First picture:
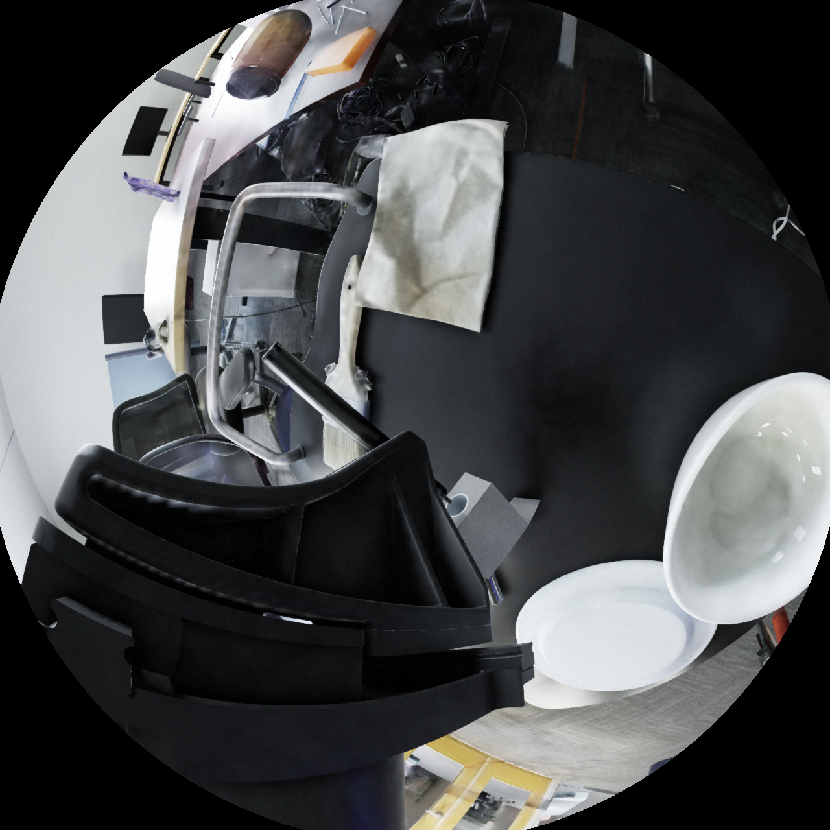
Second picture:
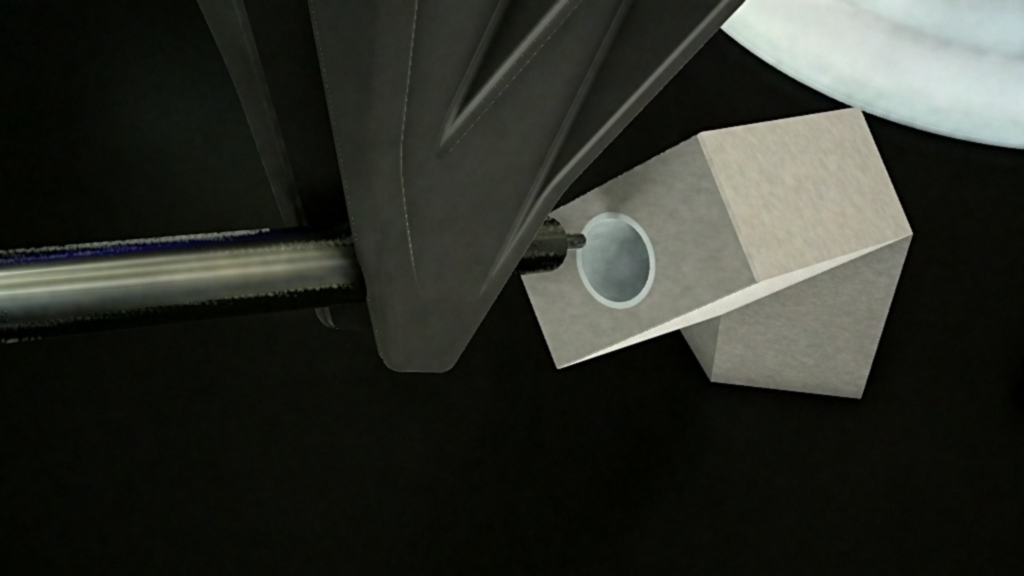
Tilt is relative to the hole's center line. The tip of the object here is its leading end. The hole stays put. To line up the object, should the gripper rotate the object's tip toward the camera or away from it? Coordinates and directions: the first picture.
Rotate the tip 4.3° toward the camera.
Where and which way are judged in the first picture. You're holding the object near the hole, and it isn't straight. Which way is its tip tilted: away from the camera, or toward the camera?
away
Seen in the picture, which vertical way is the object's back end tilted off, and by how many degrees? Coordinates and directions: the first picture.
Down, 3.4°
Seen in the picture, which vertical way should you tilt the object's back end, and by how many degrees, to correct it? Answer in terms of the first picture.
Up, 3.4°
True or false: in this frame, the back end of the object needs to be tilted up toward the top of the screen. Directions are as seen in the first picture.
True
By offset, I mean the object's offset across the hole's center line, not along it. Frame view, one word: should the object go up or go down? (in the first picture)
up
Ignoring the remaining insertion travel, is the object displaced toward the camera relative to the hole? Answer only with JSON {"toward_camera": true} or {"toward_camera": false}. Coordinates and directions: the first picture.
{"toward_camera": true}
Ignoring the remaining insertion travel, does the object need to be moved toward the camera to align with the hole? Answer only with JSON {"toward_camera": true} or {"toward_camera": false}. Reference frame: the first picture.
{"toward_camera": false}
